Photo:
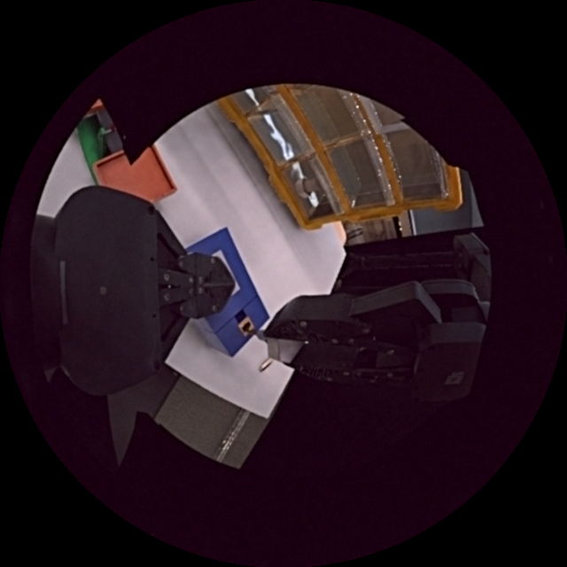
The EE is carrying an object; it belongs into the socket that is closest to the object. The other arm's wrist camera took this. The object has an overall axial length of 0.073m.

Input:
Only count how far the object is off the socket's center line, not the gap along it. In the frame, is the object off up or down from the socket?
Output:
down
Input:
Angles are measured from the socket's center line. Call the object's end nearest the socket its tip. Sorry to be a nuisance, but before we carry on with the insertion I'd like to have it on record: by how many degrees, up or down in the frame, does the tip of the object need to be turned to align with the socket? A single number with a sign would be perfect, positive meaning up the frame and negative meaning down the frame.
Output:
-4°
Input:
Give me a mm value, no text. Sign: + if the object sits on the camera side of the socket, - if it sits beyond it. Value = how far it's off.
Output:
2.4
